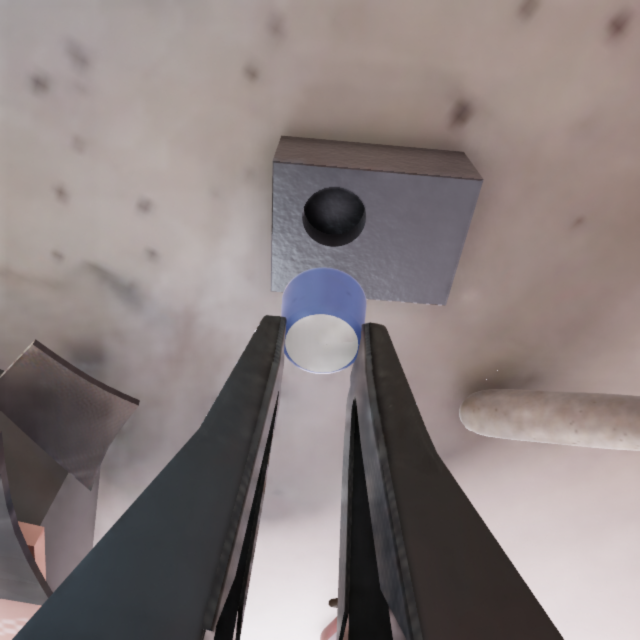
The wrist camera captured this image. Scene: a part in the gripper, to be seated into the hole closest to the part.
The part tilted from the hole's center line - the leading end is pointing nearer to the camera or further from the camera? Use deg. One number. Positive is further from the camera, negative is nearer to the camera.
3
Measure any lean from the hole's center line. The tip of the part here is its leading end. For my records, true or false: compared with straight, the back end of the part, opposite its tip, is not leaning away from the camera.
True
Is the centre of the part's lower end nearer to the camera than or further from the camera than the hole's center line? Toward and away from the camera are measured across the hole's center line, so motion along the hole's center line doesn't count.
Nearer
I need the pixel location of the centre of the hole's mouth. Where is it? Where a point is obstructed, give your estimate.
[334, 218]
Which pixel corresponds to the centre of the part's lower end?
[323, 304]
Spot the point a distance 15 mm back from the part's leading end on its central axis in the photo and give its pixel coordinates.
[321, 343]
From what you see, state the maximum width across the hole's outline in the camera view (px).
64 px
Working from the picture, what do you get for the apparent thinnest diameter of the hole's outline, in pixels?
59 px
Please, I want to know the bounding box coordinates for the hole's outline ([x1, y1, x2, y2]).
[302, 187, 366, 246]
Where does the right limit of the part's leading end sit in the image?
[366, 305]
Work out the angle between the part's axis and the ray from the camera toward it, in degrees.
32 degrees
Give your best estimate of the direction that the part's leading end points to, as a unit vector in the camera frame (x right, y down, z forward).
[0.04, -0.56, 0.83]
